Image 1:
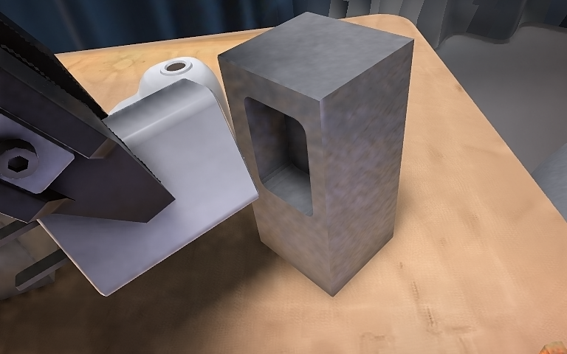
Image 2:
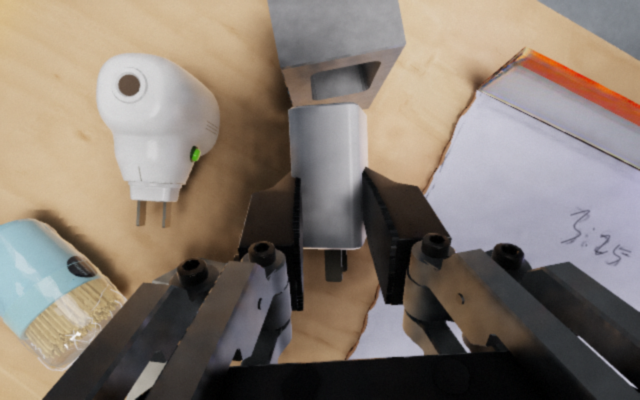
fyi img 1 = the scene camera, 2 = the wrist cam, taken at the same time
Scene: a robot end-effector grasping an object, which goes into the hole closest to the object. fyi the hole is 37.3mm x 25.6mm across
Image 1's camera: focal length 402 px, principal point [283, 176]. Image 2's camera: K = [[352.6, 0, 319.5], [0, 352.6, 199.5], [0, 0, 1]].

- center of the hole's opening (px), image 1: [279, 159]
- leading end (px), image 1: [223, 137]
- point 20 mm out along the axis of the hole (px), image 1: [228, 195]
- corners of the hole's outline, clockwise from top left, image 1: [241, 93], [305, 123], [314, 220], [260, 185]
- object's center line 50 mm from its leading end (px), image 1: [49, 237]
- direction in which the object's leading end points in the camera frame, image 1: [0.80, -0.52, 0.31]
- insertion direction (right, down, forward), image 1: [0.72, -0.53, 0.46]
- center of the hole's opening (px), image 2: [342, 83]
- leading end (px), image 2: [331, 110]
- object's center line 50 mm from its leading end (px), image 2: [335, 245]
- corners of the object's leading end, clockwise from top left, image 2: [285, 105], [357, 100], [367, 114], [311, 118]
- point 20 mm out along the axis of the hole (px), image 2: [352, 132]
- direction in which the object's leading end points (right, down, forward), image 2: [-0.04, -0.99, -0.11]
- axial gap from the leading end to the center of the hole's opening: 12.4 mm
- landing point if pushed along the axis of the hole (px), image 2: [324, 76]
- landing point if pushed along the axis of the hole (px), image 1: [256, 117]
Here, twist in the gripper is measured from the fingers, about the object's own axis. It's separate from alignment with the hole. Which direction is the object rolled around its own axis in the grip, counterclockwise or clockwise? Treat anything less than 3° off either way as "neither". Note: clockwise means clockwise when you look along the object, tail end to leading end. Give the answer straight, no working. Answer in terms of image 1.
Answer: counterclockwise
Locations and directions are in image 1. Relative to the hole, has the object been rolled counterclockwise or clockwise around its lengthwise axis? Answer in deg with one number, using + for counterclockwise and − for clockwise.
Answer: 14
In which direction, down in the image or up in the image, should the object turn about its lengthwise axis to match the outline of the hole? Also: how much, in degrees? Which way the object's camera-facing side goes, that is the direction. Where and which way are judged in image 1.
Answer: down, 14°
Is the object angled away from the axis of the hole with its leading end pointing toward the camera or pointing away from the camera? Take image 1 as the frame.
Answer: toward
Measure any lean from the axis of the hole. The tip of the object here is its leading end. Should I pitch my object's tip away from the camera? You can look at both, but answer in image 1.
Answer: Yes.
